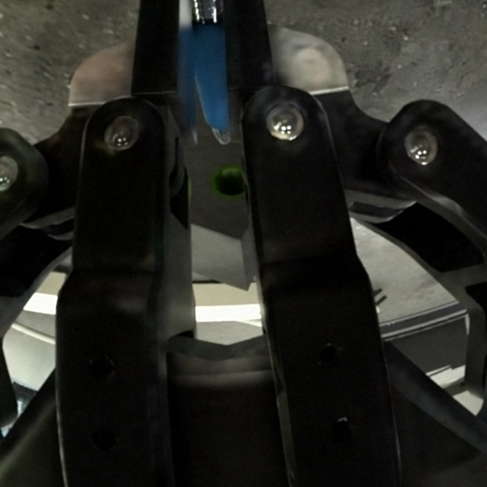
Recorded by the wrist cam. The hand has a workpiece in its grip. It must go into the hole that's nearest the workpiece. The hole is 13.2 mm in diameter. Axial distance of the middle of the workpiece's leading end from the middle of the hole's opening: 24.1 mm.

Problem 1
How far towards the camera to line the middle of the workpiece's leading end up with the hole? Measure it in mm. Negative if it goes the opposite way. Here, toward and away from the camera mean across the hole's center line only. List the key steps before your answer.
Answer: Leading end at (225, 141), hole at (232, 181)
Gap along the axis ≈ 24.1 mm
Pushed straight in, it lands at (230, 187)
Its miss has a component of 5.5 px towards the camera
Scale that way ≈ 2.1 px/mm
Offset = 5.5 / 2.1 = 2.6 mm
Final answer: -2.6
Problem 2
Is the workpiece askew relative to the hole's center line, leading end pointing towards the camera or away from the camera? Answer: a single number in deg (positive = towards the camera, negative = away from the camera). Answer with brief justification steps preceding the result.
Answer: If it were straight, the workpiece would be seen about 45° from end-on
It's seen about 33° from end-on
Its rear end leans 45 - 33 = 12° towards the camera, so its leading end points away from the camera
Final answer: -12
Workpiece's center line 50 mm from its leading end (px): (210, 22)
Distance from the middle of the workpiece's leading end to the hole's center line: 2.7 mm
